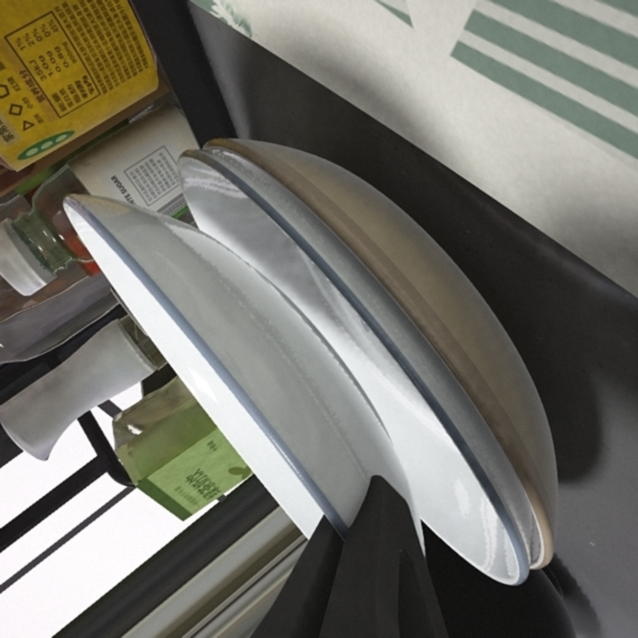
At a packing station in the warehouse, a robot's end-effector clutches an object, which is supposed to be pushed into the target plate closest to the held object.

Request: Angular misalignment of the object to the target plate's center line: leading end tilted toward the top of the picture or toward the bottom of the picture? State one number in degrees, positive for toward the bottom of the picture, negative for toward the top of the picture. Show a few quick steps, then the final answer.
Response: Leading end at (304, 366)
30 mm back along its center line: (232, 423)
If it were straight, that would be at (232, 422)
The difference has a component of 1.0 px toward the bottom of the picture
At about 3.08 px/mm, that's 1.0 / 3.08 = 0.3 mm
Its rear end leans asin(0.3 / 30) = 1° that way, so its leading end points toward the top of the picture
Answer: -1
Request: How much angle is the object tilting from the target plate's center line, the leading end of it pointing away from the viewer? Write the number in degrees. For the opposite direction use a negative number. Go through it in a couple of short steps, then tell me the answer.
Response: If it were straight, the object would be seen about 83° from end-on
It's seen about 78° from end-on
Its rear end leans 83 - 78 = 5° toward the viewer, so its leading end points away from the viewer
Answer: 5
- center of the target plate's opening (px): (328, 373)
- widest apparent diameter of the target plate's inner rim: 523 px
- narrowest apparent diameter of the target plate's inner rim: 86 px
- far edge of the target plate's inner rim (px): (306, 387)
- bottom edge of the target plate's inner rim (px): (481, 569)
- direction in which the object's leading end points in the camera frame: [0.76, -0.59, 0.28]
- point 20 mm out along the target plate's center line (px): (288, 405)
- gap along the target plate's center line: 10.1 mm
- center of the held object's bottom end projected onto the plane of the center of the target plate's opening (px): (327, 348)
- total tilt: 5°
